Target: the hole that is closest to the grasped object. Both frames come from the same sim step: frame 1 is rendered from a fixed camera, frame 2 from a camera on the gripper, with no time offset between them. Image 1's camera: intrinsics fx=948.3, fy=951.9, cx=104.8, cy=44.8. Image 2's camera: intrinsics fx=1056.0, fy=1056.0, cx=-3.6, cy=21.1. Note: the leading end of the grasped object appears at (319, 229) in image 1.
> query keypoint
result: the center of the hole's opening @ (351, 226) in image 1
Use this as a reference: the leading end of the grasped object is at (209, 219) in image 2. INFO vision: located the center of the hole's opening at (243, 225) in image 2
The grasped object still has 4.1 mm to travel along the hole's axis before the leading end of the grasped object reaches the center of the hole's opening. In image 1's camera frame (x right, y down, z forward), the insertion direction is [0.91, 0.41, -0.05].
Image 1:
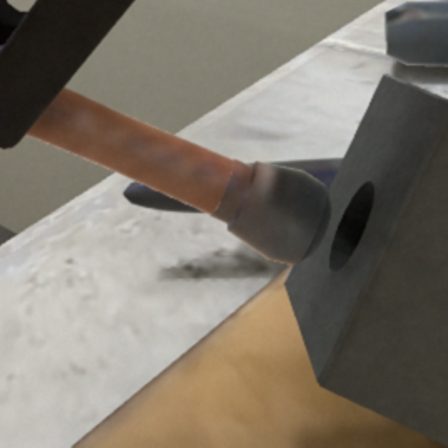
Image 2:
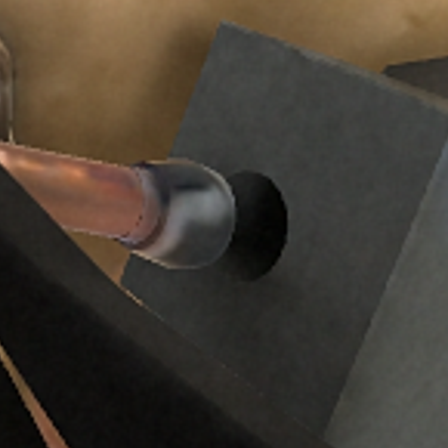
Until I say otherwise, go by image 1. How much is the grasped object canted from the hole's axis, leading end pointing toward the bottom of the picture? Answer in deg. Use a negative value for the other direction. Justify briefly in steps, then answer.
Leading end at (319, 229)
30 mm back along its center line: (132, 148)
If it were straight, that would be at (134, 144)
The difference has a component of 3.9 px toward the bottom of the picture
At about 6.76 px/mm, that's 3.9 / 6.76 = 0.6 mm
Its rear end leans asin(0.6 / 30) = 1° that way, so its leading end points toward the top of the picture
So: -1
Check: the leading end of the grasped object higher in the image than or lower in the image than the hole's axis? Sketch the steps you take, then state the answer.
Leading end at (319, 229), hole at (351, 226)
Gap along the axis ≈ 4.1 mm
Pushed straight in, it lands at (345, 241)
Its miss has a component of 15.9 px toward the bottom of the picture
Scale that way ≈ 6.83 px/mm
Offset = 15.9 / 6.83 = 2.3 mm
So: Lower
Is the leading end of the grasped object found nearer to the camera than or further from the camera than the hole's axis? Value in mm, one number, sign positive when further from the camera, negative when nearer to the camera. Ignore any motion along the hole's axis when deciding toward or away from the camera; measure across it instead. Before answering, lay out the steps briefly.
Image 1: leading end at (319, 229), hole at (351, 226)
Image 2: leading end at (209, 219), hole at (243, 225)
Let g be the gap along the axis, d the offset away from image 1's camera, and s the offset downward in image 1
s ≈ 2.3 mm
In image 1 it looks 3.9 mm out along the axis: 0.97 g + 0.25 d = 3.9
In image 2 it looks 0.0 mm across the axis (down is positive): -0.99 d - 0.13 s = 0.0
Solving: g = 4.1 mm, d = -0.3 mm
So: -0.3
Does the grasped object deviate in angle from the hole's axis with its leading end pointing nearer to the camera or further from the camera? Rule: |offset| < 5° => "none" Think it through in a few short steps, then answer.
If it were straight, the grasped object would be seen about 77° from end-on
It's seen about 77° from end-on
Its rear end leans 77 - 77 = 0°
So: none
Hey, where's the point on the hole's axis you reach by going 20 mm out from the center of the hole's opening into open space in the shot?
(227, 169)
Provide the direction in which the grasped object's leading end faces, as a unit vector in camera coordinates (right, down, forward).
[0.92, 0.39, -0.05]
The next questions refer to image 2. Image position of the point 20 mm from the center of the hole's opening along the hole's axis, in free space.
(131, 204)
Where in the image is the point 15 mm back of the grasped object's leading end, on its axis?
(122, 202)
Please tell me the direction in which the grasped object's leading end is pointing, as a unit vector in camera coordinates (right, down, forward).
[0.82, 0.23, 0.53]
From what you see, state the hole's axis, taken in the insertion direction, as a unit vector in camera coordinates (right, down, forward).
[0.81, 0.24, 0.54]
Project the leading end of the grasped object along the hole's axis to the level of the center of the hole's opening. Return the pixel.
(230, 223)
